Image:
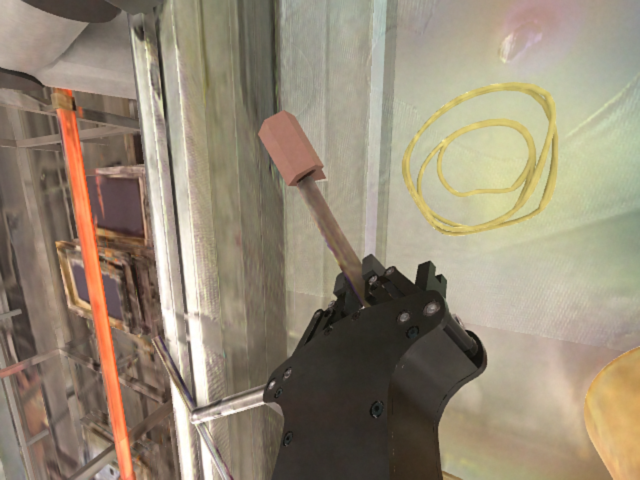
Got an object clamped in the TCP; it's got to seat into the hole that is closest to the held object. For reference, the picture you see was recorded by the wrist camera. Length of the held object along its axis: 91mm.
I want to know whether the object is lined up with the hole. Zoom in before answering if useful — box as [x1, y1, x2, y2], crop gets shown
[280, 150, 390, 260]
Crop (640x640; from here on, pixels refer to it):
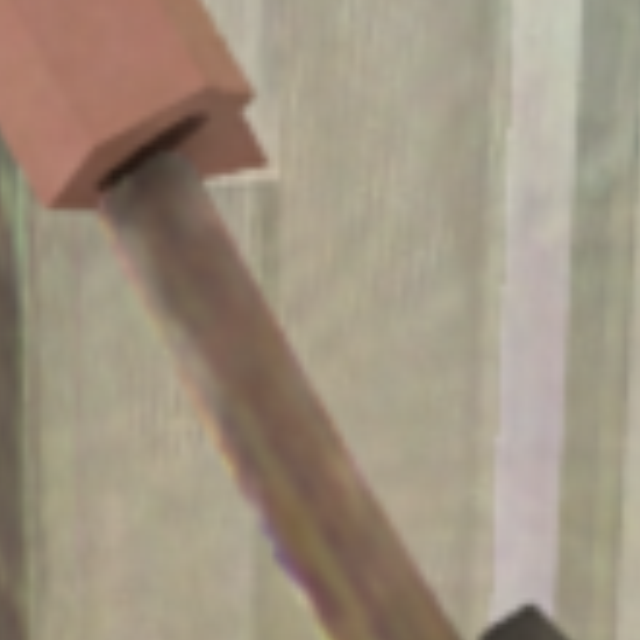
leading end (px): (136, 180)
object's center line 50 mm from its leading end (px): (357, 563)
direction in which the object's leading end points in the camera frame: [-0.48, -0.85, 0.22]
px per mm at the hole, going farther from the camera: 2.7

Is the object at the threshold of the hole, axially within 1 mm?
yes
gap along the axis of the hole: 0.6 mm
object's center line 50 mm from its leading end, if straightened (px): (360, 568)
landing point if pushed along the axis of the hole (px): (134, 175)

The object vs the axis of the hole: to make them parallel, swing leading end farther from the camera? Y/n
no

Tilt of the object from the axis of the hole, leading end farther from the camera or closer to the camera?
farther

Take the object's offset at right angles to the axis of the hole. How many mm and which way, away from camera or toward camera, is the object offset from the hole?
4.2 mm away from the camera.

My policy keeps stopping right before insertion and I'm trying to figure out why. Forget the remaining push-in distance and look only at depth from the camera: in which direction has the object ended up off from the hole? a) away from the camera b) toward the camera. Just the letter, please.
a
